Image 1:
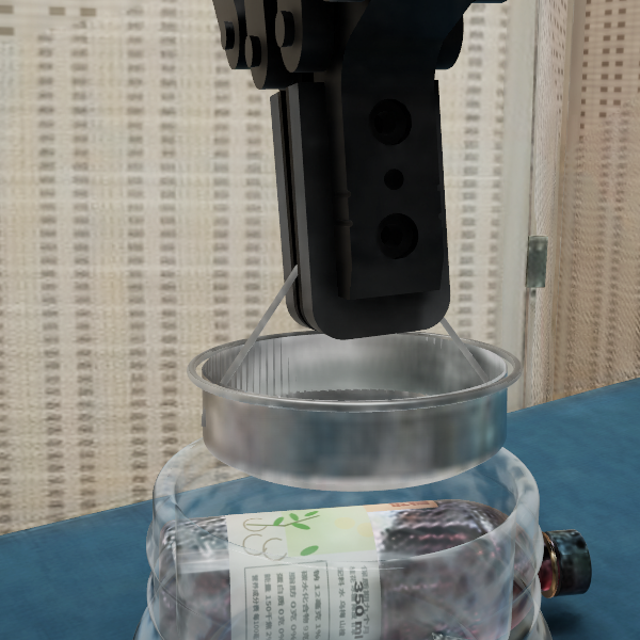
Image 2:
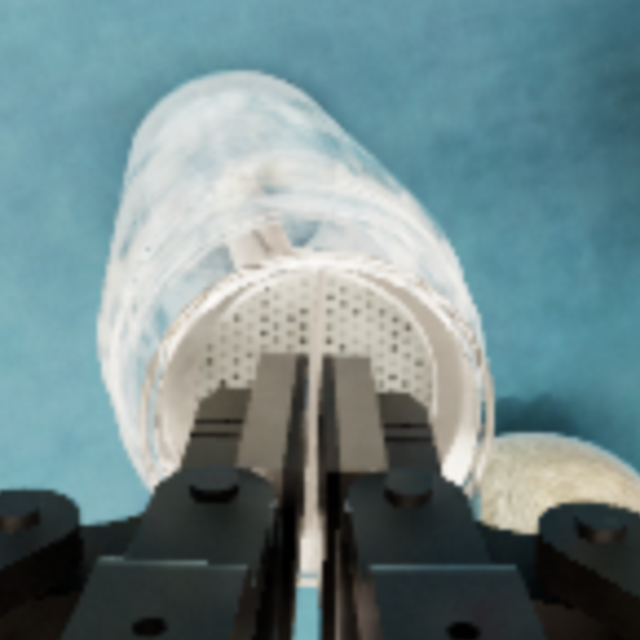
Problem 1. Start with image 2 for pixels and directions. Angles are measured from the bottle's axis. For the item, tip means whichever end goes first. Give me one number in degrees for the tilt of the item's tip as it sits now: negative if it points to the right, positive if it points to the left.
-3.9°
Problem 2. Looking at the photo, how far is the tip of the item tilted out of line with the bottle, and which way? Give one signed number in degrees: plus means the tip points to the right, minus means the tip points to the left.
3.9°
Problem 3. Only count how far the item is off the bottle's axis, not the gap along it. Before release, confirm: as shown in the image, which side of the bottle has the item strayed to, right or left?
Right
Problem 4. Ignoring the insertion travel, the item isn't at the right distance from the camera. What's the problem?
It's too close to the camera.
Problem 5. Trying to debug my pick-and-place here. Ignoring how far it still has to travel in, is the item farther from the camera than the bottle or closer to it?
Closer
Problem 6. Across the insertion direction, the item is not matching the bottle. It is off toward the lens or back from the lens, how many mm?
Toward the lens, 1 mm.
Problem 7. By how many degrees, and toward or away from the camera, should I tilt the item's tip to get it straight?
1.6 degrees, toward the camera.
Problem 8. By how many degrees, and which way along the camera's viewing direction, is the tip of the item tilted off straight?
1.6° away from the camera
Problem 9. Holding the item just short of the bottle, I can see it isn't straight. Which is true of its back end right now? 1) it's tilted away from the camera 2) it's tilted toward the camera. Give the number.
2
